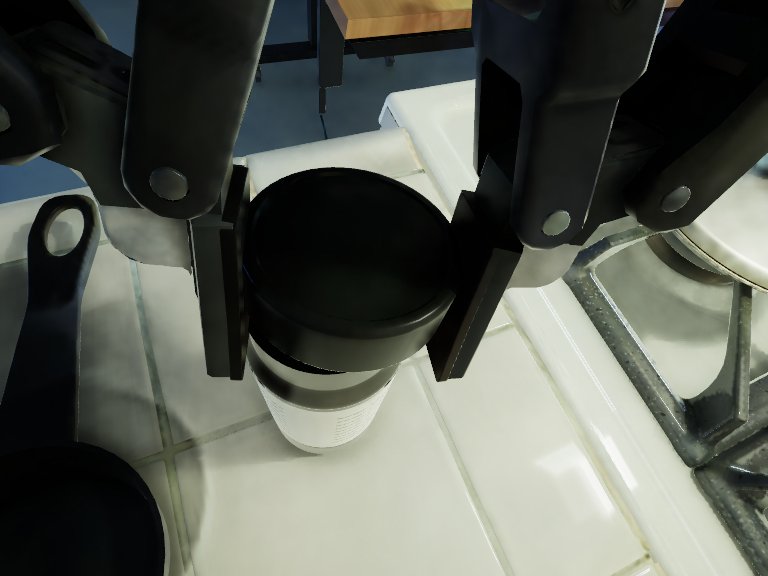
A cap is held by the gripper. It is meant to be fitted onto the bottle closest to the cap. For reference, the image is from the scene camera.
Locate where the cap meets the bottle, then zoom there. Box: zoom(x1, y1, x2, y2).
zoom(230, 160, 550, 480)
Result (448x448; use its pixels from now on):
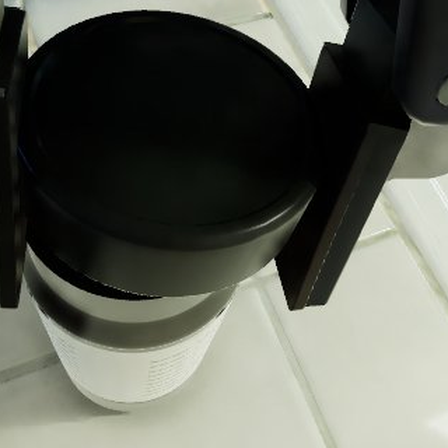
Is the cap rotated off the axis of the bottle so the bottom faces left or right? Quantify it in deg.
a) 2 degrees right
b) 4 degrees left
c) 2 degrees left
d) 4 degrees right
b
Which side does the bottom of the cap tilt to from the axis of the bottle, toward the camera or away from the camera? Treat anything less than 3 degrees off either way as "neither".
toward
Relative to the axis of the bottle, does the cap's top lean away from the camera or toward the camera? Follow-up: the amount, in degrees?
away, 9 degrees
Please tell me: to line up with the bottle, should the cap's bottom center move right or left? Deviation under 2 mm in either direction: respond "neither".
left
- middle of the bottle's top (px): (137, 184)
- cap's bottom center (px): (163, 169)
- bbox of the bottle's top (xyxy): [13, 88, 254, 300]
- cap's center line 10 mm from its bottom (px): (172, 126)
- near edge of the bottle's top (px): (128, 301)
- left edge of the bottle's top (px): (14, 176)
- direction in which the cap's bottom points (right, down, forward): [-0.20, 0.60, 0.77]
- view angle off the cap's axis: 39 degrees
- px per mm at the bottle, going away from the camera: 5.3
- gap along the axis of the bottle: 7 mm
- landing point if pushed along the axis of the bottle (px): (161, 188)
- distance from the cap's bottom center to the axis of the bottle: 4 mm
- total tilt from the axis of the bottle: 10 degrees
